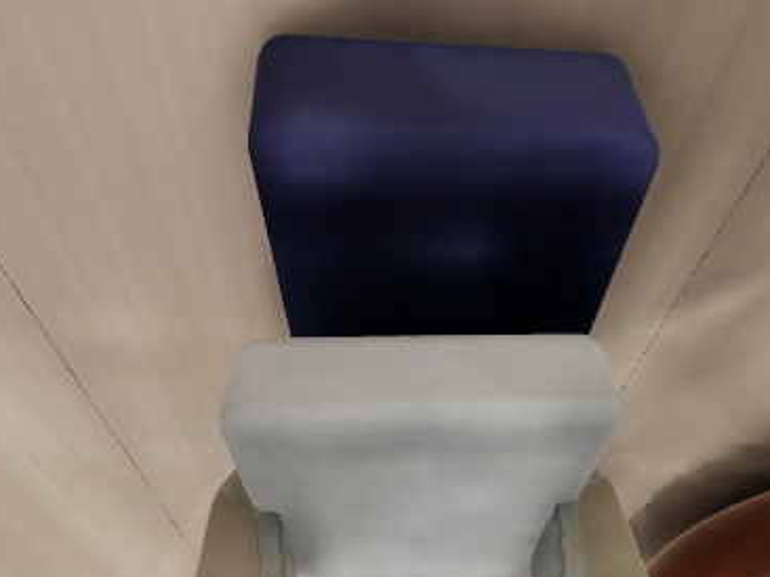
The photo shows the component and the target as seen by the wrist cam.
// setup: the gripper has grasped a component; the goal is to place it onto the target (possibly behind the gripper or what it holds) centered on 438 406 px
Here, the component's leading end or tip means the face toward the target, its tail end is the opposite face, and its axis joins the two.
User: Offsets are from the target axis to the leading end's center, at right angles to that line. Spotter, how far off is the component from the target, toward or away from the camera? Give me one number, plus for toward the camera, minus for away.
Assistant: -4.7 mm

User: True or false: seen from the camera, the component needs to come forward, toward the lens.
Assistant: True

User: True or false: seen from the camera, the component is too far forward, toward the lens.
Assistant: False

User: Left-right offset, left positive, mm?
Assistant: 5.8 mm

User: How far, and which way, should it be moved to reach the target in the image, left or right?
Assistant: 5.8 mm right
